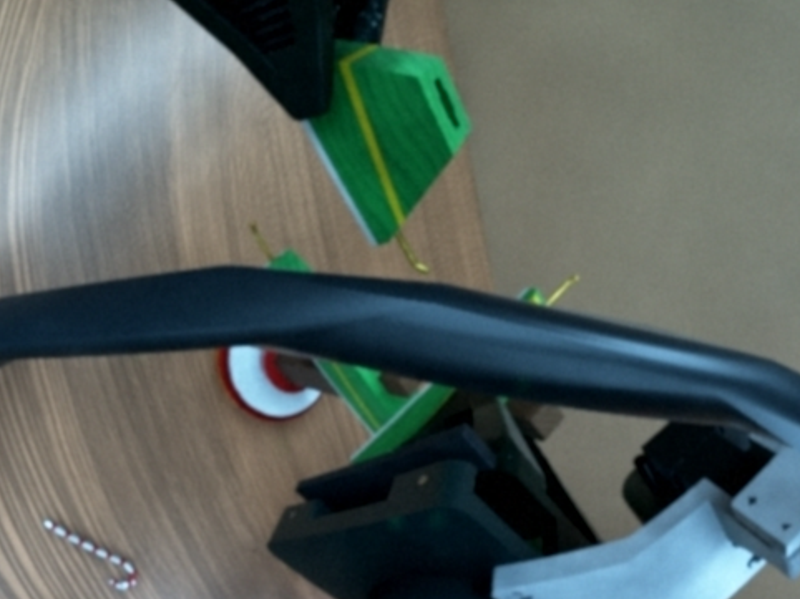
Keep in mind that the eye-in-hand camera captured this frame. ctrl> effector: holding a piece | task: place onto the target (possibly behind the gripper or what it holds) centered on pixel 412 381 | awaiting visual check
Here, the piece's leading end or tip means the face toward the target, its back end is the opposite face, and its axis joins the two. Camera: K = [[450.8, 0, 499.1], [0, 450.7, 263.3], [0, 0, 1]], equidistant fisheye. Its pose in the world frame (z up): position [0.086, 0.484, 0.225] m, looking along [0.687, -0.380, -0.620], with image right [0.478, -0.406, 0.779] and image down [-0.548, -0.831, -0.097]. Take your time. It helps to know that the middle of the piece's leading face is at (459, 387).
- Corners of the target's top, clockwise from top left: (413, 365), (424, 382), (411, 398), (399, 381)
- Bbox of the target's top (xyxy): [399, 365, 424, 398]
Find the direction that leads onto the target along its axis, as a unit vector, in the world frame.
[0.00, 0.00, -1.00]
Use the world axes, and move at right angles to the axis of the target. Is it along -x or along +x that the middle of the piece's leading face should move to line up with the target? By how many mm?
-x, 1.5 mm
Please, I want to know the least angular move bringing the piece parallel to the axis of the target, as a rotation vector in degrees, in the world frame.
[8, 16, 0]
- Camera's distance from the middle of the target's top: 25.2 cm
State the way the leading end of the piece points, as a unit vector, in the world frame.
[0.28, -0.14, -0.95]
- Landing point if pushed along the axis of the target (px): (415, 382)
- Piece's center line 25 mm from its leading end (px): (485, 397)
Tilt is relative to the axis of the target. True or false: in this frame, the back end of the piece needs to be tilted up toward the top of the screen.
True
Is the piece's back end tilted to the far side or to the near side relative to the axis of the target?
Near side
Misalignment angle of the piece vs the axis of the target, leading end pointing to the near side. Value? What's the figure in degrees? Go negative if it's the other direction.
-17
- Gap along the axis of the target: 34.5 mm
